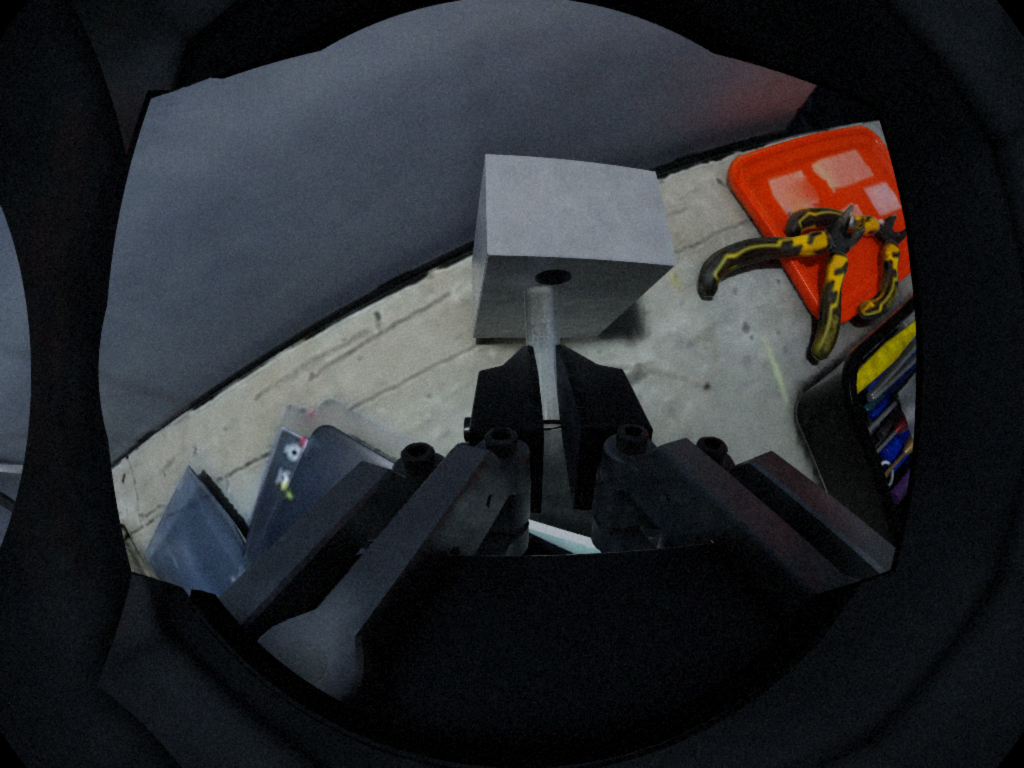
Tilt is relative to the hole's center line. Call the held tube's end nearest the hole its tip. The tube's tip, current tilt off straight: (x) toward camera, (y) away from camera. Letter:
y
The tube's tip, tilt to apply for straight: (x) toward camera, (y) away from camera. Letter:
x
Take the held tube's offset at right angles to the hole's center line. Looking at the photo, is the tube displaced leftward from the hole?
Yes
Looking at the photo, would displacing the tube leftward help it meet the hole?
No
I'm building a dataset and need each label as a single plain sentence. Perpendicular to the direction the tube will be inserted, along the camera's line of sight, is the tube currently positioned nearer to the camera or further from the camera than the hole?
It is positioned further from the camera.
